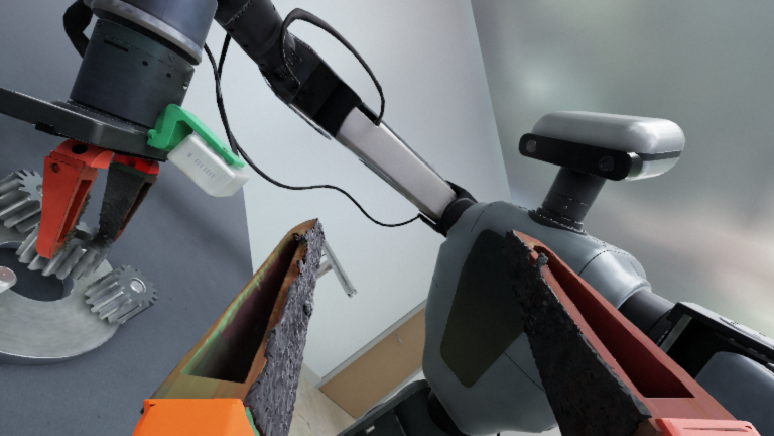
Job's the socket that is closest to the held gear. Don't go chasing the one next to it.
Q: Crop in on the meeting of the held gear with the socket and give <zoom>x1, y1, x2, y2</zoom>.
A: <zoom>0, 190, 150, 340</zoom>
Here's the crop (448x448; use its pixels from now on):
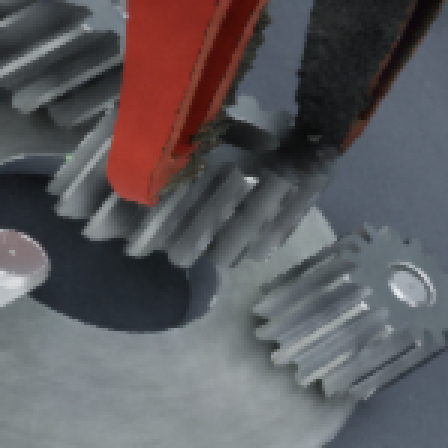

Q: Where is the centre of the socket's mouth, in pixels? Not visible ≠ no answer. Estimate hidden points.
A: (107,242)

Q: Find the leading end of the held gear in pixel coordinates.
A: (173,215)

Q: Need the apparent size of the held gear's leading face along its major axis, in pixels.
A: 239 px

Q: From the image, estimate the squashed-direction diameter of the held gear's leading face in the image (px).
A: 93 px

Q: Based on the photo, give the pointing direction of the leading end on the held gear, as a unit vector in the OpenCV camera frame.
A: [-0.60, 0.80, -0.04]

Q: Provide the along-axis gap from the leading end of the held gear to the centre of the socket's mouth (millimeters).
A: 13.2 mm

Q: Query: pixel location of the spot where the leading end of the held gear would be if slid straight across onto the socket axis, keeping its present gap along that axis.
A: (163,210)

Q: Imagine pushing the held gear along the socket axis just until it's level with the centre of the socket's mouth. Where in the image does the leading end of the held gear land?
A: (117,247)

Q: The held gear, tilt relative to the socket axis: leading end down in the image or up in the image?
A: Down

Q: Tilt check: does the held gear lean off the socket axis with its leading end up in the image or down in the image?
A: Down
